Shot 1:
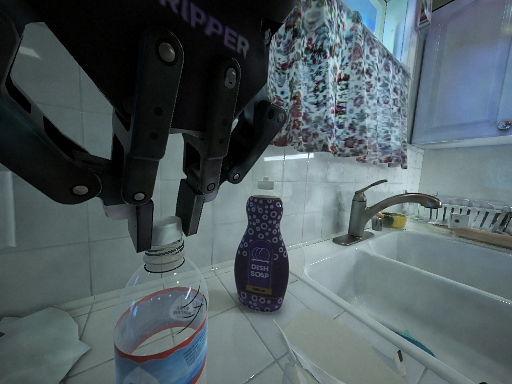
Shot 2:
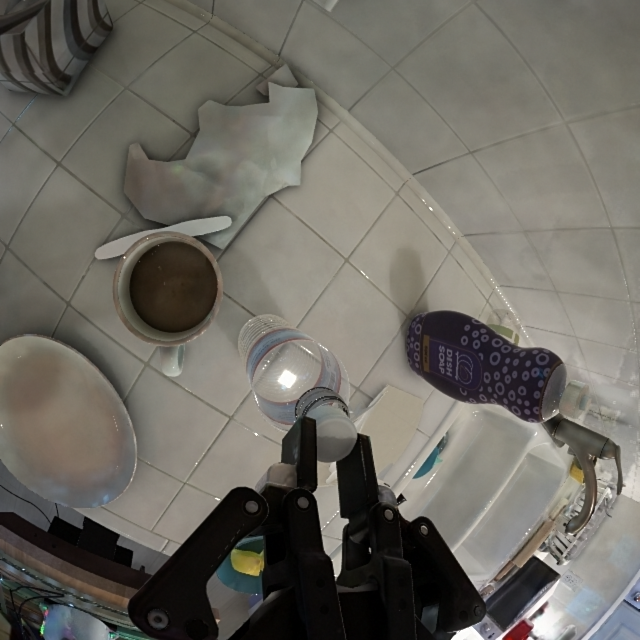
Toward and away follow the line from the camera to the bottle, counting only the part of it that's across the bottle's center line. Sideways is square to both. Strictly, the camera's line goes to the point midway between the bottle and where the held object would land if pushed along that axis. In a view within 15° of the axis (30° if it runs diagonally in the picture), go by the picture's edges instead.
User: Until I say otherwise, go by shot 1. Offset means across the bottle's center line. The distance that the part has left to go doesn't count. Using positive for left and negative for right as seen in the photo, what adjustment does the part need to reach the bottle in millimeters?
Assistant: -1.3 mm
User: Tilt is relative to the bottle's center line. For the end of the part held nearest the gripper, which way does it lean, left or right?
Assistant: left
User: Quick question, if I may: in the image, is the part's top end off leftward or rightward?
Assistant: It is off 4.1° leftward.
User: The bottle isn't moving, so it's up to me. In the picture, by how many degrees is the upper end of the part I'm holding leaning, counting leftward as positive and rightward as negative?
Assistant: 4.1°
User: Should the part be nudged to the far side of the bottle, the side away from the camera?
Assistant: Yes
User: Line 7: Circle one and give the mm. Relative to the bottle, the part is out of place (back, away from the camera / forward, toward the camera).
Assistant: Forward, toward the camera, 3.5 mm
